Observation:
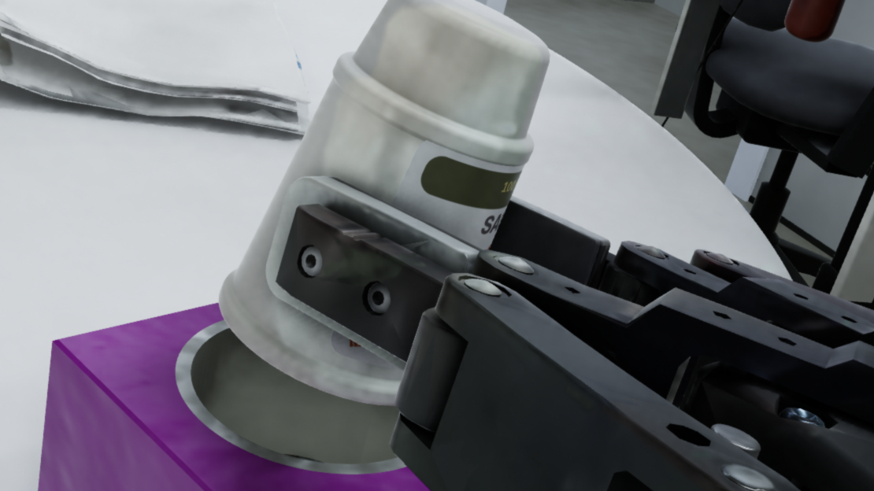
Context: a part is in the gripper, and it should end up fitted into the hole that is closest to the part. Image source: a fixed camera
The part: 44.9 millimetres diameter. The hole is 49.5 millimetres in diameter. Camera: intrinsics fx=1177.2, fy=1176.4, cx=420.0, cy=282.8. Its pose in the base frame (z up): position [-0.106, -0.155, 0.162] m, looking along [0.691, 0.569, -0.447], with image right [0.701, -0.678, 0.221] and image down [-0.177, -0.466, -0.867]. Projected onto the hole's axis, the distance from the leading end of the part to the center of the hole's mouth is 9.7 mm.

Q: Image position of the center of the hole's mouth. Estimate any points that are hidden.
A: [319, 384]

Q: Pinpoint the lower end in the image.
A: [327, 341]

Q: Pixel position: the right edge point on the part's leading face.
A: [435, 384]

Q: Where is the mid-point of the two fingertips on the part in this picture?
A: [359, 230]

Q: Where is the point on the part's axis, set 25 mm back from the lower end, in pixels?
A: [377, 227]

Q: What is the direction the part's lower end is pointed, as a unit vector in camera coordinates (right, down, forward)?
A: [-0.39, 0.86, 0.32]

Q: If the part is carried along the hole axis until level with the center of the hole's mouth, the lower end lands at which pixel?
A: [318, 383]

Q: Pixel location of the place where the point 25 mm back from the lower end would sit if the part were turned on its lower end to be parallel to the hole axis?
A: [353, 225]

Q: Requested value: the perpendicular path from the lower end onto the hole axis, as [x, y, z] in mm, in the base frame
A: [-0.1, -0.4, 0.0]

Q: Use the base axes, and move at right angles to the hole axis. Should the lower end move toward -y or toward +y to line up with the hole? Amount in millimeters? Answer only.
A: 0 mm

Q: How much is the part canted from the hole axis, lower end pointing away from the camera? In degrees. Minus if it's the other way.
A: -7

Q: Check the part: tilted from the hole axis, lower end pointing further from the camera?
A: No

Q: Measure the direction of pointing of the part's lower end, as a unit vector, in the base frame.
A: [-0.21, 0.05, -0.98]

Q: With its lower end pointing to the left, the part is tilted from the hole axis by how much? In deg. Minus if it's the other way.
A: 10

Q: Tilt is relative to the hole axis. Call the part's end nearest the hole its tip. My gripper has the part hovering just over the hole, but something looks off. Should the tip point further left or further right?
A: Further right.
